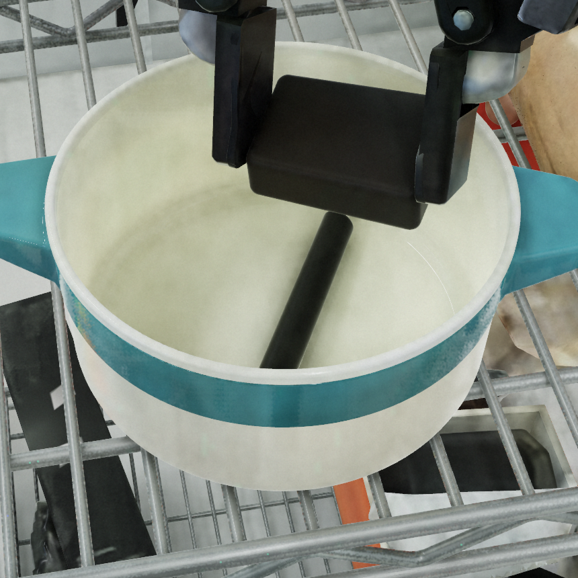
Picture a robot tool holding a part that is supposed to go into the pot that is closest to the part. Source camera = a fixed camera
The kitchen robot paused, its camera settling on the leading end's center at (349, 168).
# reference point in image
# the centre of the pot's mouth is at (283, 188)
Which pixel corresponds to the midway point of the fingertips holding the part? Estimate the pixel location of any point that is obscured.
(335, 183)

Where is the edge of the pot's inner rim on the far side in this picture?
(293, 46)

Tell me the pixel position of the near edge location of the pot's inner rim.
(269, 368)

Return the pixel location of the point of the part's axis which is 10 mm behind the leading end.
(348, 139)

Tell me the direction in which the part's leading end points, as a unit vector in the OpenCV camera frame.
[0.10, 0.63, 0.77]

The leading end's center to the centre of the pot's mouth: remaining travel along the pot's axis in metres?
0.0045 m

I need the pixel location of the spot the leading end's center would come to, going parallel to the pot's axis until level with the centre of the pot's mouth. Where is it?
(348, 180)

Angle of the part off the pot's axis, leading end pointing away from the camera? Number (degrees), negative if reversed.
+1

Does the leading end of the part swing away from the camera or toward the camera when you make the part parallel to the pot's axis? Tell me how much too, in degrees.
Toward, 1°

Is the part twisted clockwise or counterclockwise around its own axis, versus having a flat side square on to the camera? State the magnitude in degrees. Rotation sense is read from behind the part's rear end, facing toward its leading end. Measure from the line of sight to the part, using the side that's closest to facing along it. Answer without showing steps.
Clockwise, 20°

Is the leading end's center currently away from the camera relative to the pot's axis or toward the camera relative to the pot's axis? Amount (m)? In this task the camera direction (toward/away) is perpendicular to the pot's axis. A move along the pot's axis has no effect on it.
Away, 0.0041 m

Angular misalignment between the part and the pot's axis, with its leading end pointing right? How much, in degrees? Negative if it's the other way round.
+5

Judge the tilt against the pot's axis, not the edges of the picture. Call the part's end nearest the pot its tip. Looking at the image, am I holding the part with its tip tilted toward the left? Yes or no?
No

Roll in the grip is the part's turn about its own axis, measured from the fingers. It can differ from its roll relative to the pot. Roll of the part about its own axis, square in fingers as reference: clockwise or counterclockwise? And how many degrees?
Counterclockwise, 1°
